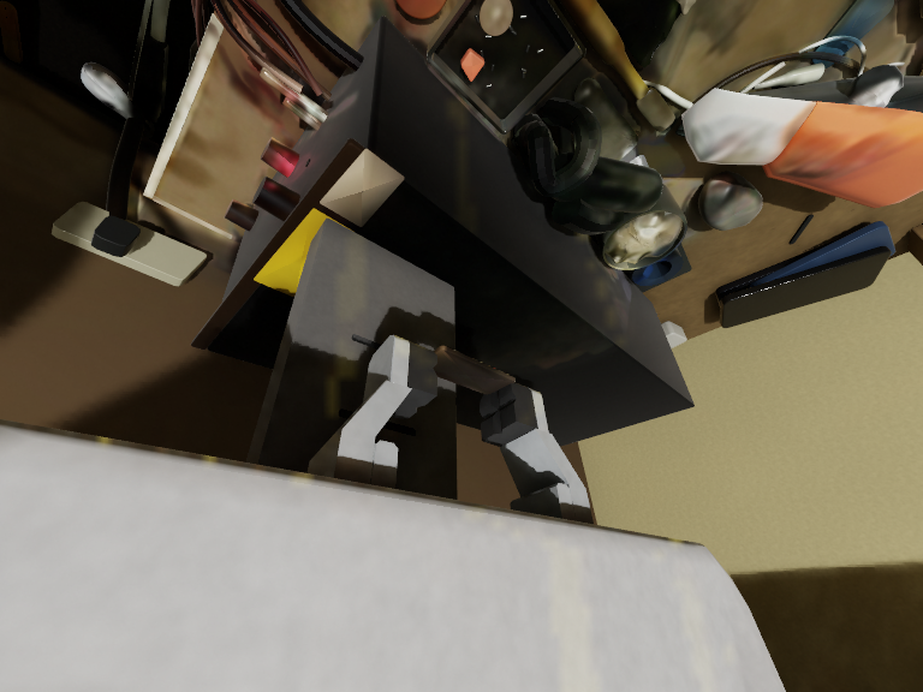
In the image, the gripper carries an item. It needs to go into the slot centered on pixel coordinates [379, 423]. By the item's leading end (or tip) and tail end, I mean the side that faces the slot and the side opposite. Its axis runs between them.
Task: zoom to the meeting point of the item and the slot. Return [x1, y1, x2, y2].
[260, 270, 520, 530]
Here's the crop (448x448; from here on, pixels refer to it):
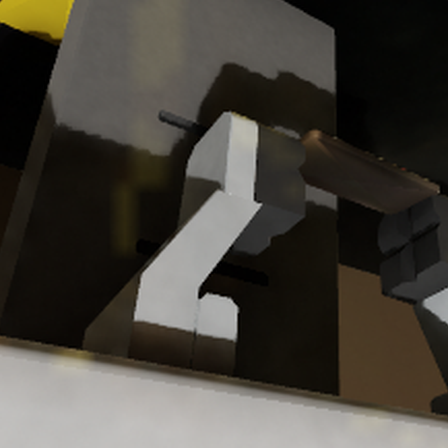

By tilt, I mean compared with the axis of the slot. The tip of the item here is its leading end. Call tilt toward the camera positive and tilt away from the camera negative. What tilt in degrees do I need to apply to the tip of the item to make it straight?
+5°

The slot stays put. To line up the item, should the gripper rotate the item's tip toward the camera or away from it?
Rotate the tip 5° toward the camera.

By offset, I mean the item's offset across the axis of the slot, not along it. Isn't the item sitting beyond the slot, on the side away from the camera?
Yes

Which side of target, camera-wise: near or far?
Far.

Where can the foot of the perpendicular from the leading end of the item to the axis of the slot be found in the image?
(288, 211)

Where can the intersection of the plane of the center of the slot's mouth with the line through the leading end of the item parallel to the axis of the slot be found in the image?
(247, 242)

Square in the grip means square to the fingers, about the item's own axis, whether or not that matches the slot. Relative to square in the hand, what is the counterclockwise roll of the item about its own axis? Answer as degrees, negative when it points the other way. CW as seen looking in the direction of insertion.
-1

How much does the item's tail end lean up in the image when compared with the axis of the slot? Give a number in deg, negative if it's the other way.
-1

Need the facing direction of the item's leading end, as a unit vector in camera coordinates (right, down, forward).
[-0.60, 0.39, 0.69]

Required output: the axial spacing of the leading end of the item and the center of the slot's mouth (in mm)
30 mm

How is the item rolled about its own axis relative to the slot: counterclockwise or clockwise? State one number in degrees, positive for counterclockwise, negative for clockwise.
-2

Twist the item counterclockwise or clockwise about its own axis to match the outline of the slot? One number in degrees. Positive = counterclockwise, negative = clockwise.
2

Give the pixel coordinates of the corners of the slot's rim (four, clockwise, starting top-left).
(137, 237), (268, 274), (268, 287), (135, 252)

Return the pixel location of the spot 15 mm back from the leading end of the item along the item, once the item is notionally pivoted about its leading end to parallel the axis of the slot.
(380, 159)

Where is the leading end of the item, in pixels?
(330, 190)

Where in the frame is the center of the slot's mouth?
(206, 263)

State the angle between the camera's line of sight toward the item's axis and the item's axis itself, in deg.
42 deg

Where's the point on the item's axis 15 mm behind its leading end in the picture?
(377, 163)
